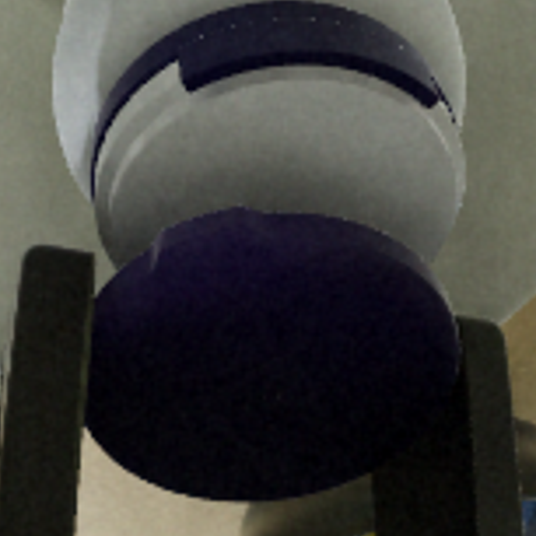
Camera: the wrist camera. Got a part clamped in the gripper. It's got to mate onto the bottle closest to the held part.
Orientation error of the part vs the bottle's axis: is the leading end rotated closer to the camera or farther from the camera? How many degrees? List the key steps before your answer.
Leading end at [264, 357]
10 mm back along its center line: [277, 434]
If it were straight, that would be at [277, 440]
The difference has a component of 5.0 px closer to the camera
At about 5.78 px/mm, that's 5.0 / 5.78 = 0.9 mm
Its back end leans asin(0.9 / 10) = 5° that way, so its leading end points farther from the camera
So: farther, 5°

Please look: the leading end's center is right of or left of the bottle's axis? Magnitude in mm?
left, 4.5 mm

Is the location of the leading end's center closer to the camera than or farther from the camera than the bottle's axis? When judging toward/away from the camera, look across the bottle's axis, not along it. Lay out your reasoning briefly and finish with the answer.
Leading end at [264, 357], bottle at [287, 226]
Gap along the axis ≈ 7.9 mm
Pushed straight on, it lands at [255, 299]
Its miss has a component of 66.8 px farther from the camera
Scale that way ≈ 6.74 px/mm
Offset = 66.8 / 6.74 = 9.9 mm
So: farther

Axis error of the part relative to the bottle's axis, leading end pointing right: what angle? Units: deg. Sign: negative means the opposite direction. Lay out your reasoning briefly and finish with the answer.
Leading end at [264, 357]
10 mm back along its center line: [277, 434]
If it were straight, that would be at [277, 440]
The difference has a component of 1.0 px right
At about 10.7 px/mm, that's 1.0 / 10.7 = 0.1 mm
Its back end leans asin(0.1 / 10) = 1° that way, so its leading end points left
So: -1
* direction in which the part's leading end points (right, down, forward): [-0.16, -0.61, 0.78]
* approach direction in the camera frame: [-0.16, -0.67, 0.72]
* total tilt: 5°
